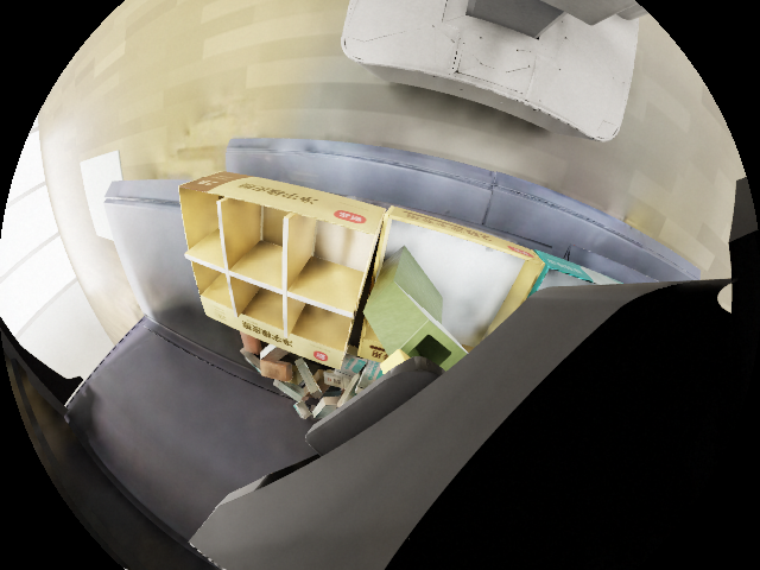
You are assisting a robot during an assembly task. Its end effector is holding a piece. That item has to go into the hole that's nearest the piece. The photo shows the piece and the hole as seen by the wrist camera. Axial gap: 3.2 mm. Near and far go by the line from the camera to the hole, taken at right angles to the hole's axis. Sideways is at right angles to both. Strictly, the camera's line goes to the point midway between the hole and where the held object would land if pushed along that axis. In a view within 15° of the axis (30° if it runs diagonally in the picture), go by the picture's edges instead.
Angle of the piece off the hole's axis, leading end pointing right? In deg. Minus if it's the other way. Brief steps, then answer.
Leading end at (403, 367)
10 mm back along its center line: (409, 379)
If it were straight, that would be at (411, 379)
The difference has a component of 1.0 px left
At about 1.93 px/mm, that's 1.0 / 1.93 = 0.5 mm
Its back end leans asin(0.5 / 10) = 3° that way, so its leading end points right
Answer: 3
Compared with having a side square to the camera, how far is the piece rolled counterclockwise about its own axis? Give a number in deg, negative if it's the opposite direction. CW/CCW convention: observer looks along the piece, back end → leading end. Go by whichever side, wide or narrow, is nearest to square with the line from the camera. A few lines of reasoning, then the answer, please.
Across its leading end, its midline runs from (393, 375) to (413, 359)
Square to the camera, that would run from (391, 373) to (414, 361)
So it's rolled about 18° counterclockwise
Answer: 18
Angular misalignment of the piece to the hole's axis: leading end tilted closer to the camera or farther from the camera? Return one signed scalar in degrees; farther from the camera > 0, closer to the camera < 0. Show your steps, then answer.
Leading end at (403, 367)
10 mm back along its center line: (409, 379)
If it were straight, that would be at (411, 379)
The difference has a component of 1.4 px closer to the camera
At about 1.12 px/mm, that's 1.4 / 1.12 = 1.2 mm
Its back end leans asin(1.2 / 10) = 7° that way, so its leading end points farther from the camera
Answer: 7
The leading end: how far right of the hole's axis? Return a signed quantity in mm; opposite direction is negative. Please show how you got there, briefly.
Leading end at (403, 367), hole at (430, 354)
Gap along the axis ≈ 3.2 mm
Pushed straight in, it lands at (400, 363)
Its miss has a component of 29.9 px left
Scale that way ≈ 1.77 px/mm
Offset = 29.9 / 1.77 = 16.9 mm
Answer: -16.9
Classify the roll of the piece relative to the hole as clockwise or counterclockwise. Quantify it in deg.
4° clockwise
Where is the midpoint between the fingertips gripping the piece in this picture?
(415, 414)
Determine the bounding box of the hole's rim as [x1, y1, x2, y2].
[406, 333, 452, 372]
